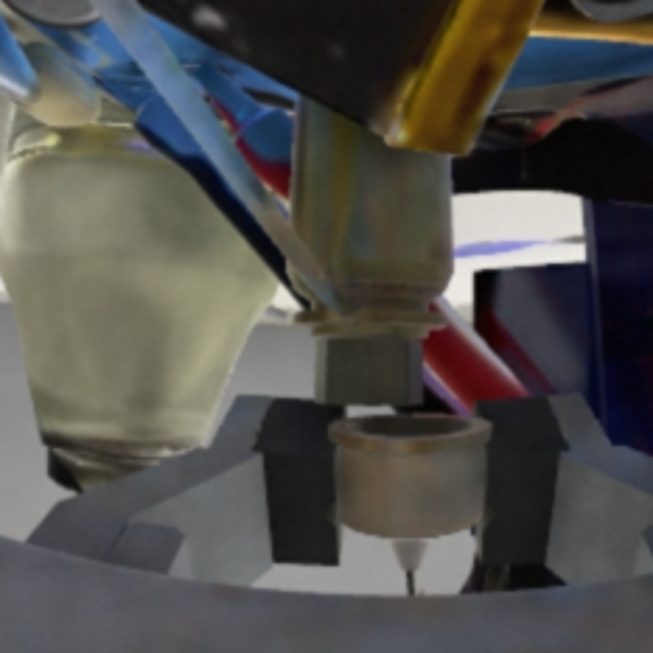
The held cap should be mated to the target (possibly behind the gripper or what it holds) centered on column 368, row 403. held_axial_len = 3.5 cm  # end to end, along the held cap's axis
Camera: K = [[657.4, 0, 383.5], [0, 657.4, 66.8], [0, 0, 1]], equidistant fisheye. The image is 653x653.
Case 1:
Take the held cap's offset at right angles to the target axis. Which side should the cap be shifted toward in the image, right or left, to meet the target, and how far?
Left, 5.1 mm
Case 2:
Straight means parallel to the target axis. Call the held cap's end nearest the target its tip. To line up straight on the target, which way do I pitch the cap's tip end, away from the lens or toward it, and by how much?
Away from the lens, 5°
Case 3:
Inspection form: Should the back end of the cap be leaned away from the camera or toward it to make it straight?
The back end should be leaned 5° toward the camera.
